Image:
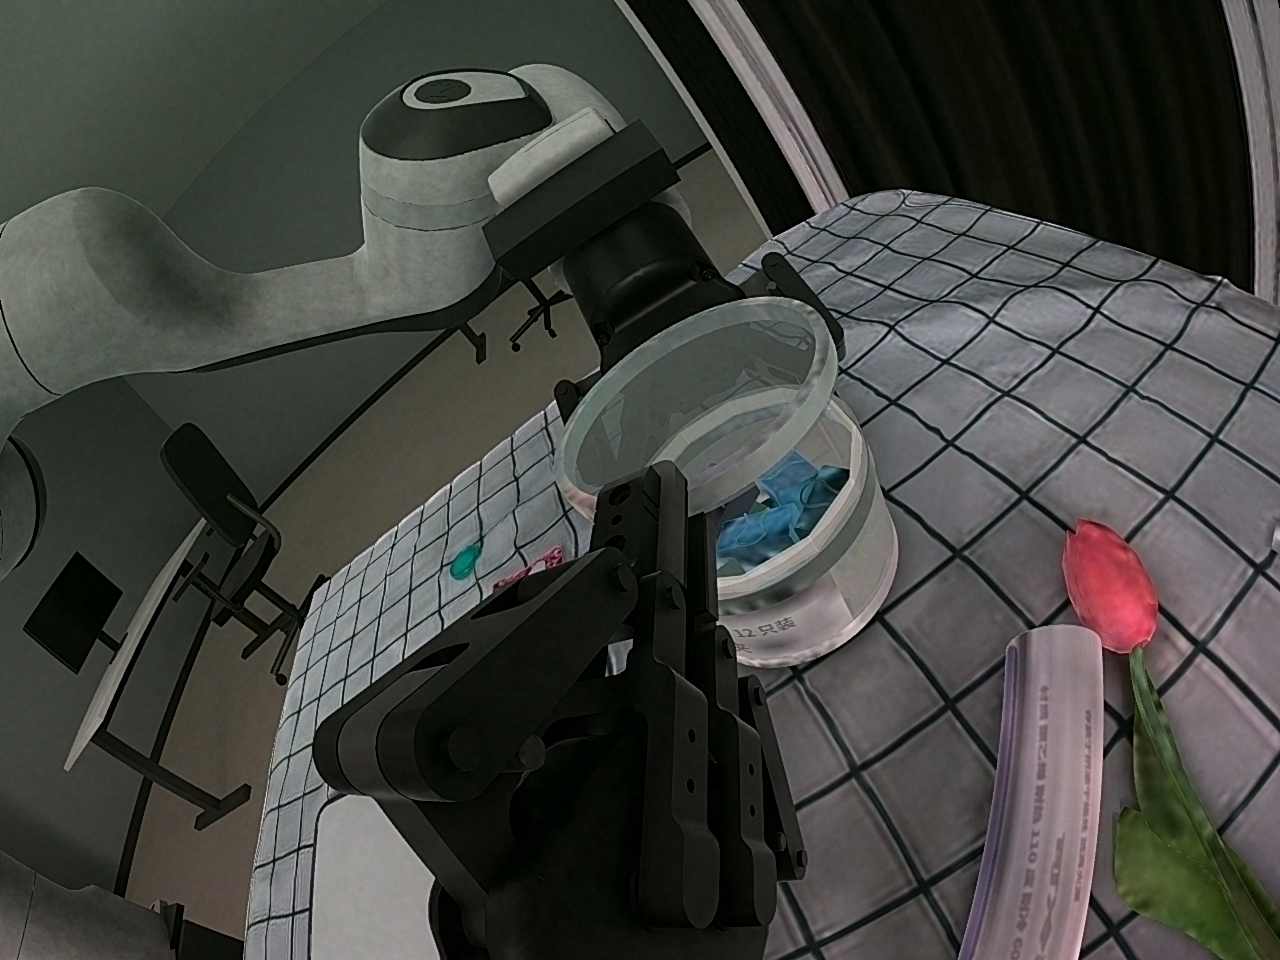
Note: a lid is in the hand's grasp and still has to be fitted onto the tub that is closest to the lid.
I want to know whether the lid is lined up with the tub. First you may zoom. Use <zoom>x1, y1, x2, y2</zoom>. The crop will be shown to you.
<zoom>450, 240, 990, 780</zoom>
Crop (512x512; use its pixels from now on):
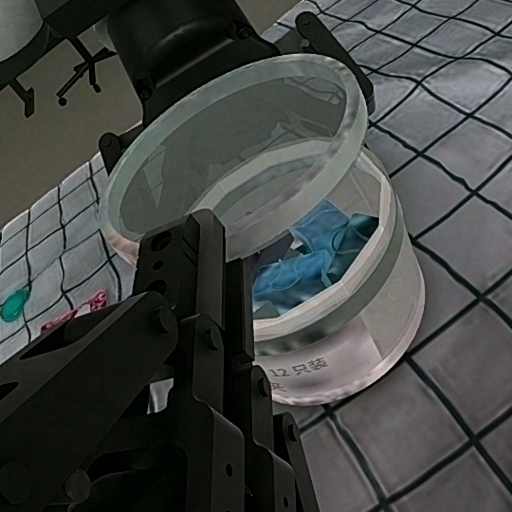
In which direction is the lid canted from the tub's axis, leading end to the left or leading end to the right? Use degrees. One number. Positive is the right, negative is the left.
-1.0
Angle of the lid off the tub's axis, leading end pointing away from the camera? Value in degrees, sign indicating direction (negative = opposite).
-0.4
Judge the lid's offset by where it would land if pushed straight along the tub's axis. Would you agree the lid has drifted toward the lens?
Yes
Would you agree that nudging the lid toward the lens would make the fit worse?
Yes
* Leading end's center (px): (231, 160)
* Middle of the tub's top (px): (271, 222)
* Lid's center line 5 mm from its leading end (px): (224, 149)
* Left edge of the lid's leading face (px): (113, 238)
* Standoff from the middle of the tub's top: 33.9 mm
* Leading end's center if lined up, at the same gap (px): (229, 159)
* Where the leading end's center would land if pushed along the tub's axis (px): (273, 223)
